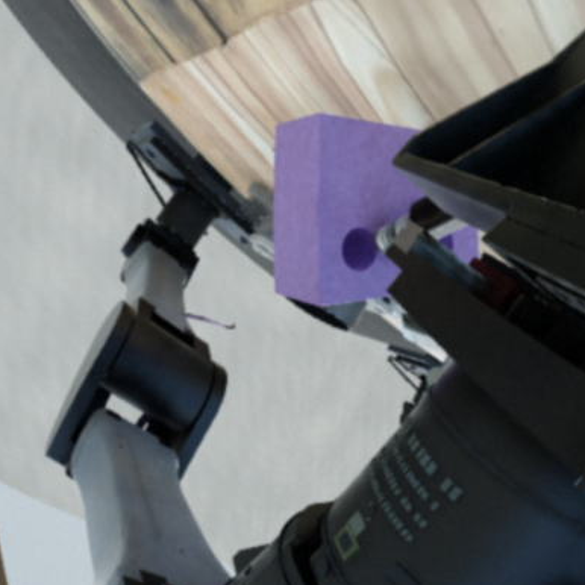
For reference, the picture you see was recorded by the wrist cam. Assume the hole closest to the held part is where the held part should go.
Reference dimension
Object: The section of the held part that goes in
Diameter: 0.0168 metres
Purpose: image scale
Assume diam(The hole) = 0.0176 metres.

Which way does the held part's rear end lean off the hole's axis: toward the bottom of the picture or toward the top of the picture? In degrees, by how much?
Up, 22°
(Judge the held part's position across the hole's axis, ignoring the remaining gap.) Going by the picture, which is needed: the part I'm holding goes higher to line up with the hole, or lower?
lower
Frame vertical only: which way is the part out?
Toward the top
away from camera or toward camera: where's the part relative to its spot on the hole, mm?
away from camera, 9.8 mm
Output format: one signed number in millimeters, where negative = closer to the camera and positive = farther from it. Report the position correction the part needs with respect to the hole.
-9.8
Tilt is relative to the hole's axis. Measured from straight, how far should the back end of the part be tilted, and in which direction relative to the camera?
4°, toward the camera
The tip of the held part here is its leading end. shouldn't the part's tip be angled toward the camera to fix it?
no
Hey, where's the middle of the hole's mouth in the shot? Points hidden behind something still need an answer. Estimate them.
[359, 249]
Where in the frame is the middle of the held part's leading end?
[383, 242]
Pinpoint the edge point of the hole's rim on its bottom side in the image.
[358, 271]
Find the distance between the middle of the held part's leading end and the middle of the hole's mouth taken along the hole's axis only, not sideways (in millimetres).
2.8 mm
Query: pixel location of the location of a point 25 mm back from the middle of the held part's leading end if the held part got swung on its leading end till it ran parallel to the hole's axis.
[426, 244]
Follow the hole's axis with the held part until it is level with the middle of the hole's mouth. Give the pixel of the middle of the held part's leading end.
[379, 241]
